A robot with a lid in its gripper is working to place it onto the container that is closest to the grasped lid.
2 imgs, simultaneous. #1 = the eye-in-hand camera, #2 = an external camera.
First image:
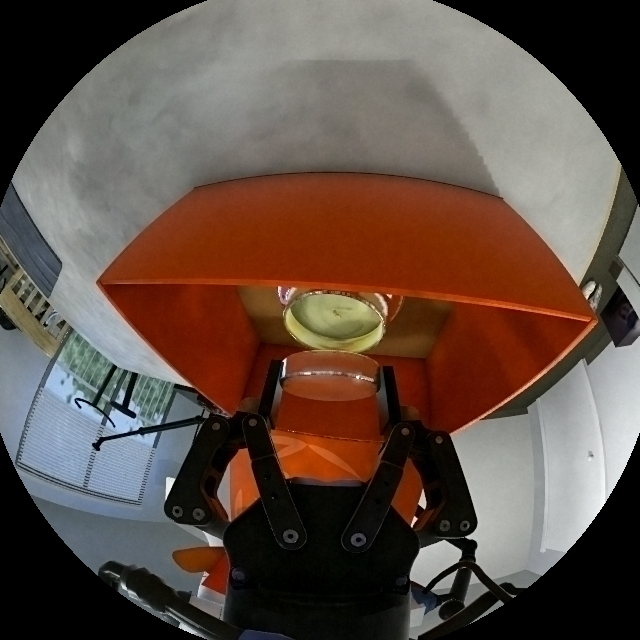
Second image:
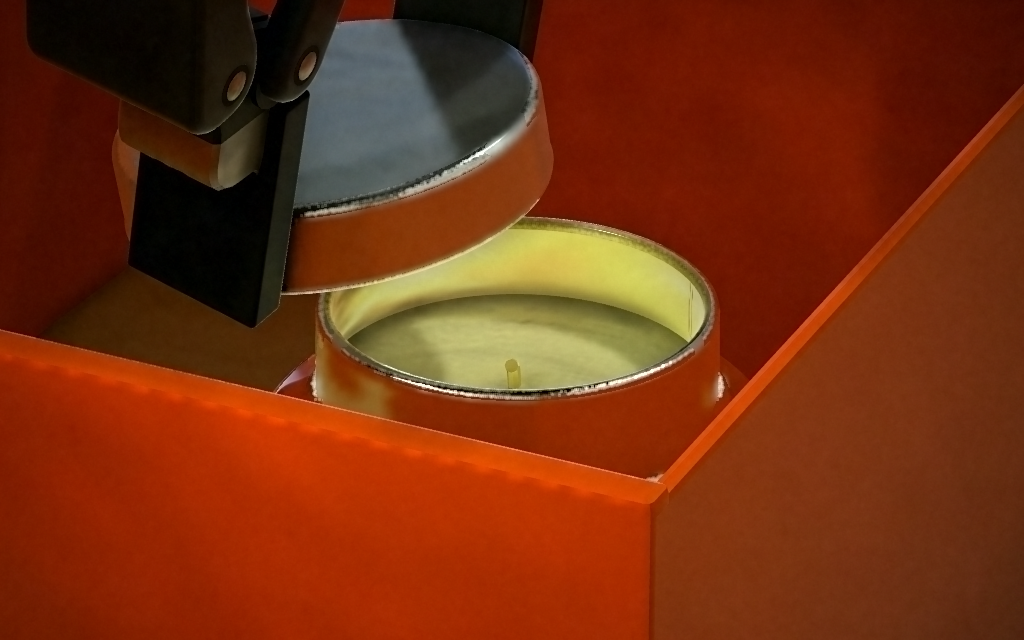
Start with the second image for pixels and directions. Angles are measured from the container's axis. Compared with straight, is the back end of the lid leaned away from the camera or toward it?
Toward the camera
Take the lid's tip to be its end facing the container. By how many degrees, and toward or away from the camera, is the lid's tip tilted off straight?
1.8 degrees, away from the camera.
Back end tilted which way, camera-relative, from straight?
Toward the camera.
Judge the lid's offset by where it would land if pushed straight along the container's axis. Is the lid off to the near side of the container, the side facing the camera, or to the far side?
far
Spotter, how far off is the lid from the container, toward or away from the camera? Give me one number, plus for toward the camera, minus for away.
-14.4 mm
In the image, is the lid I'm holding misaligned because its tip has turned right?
Yes
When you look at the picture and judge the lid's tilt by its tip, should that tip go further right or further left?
The tip should go further left.
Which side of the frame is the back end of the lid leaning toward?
Left
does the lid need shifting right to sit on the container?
yes
